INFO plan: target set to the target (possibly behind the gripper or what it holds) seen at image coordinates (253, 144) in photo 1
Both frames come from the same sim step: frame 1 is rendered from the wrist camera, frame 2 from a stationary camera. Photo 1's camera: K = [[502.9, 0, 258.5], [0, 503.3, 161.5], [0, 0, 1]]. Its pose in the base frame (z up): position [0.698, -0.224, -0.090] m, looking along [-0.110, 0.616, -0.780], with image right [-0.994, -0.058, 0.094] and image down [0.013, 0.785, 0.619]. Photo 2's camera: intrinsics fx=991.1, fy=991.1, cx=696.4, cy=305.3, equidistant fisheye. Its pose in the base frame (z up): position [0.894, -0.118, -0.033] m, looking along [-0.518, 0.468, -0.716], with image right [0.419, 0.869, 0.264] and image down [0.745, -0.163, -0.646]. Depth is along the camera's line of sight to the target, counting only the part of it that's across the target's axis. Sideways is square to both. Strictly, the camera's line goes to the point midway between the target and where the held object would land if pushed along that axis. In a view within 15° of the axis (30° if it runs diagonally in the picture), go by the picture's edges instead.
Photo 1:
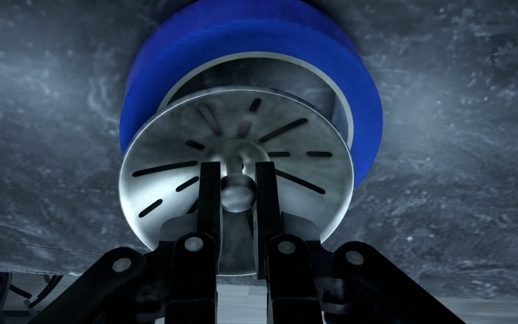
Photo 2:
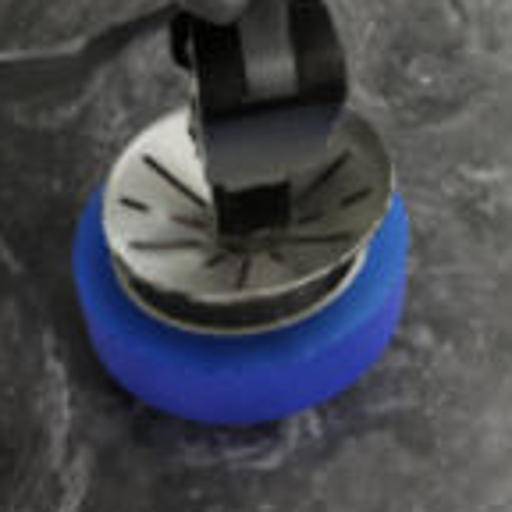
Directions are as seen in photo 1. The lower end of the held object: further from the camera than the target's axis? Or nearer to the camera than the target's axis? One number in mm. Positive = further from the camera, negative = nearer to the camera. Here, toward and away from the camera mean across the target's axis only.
2.8

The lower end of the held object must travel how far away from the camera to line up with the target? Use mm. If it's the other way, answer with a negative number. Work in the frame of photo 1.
-2.8

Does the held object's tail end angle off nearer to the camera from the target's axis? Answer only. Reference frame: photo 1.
yes

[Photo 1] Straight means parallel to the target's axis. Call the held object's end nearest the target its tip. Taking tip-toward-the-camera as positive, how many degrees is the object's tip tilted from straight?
-3.9 degrees
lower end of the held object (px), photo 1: (236, 166)
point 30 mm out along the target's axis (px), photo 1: (261, 194)
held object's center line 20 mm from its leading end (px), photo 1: (239, 198)
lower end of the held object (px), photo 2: (253, 224)
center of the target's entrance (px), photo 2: (239, 230)
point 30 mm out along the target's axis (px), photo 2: (233, 154)
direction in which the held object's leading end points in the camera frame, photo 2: [-0.21, 0.63, 0.75]
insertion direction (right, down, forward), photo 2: [-0.26, 0.65, 0.72]
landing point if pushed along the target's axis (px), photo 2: (254, 245)
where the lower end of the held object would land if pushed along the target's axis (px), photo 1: (235, 152)

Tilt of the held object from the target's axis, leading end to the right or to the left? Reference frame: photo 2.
right

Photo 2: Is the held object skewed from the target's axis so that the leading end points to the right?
yes

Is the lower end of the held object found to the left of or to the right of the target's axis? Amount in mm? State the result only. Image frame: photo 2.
right, 4.4 mm
